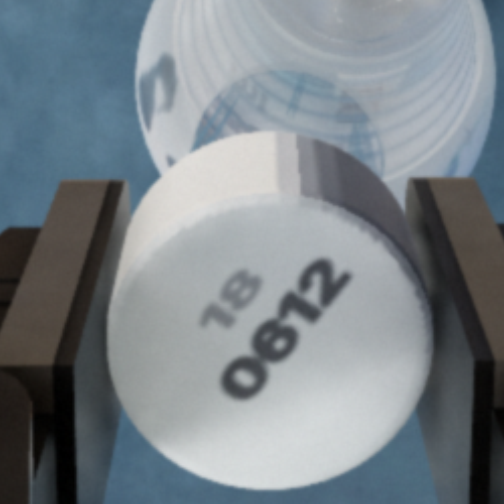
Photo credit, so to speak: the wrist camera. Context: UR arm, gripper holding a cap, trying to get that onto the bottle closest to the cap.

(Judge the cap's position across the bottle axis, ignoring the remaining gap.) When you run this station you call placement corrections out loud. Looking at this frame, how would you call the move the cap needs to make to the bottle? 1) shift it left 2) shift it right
1
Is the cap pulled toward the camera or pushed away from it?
pulled
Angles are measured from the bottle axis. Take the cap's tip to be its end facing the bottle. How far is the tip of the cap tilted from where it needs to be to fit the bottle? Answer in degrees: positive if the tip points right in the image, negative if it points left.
-9°
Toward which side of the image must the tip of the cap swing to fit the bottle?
Right
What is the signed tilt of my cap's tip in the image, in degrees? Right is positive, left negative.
-9°
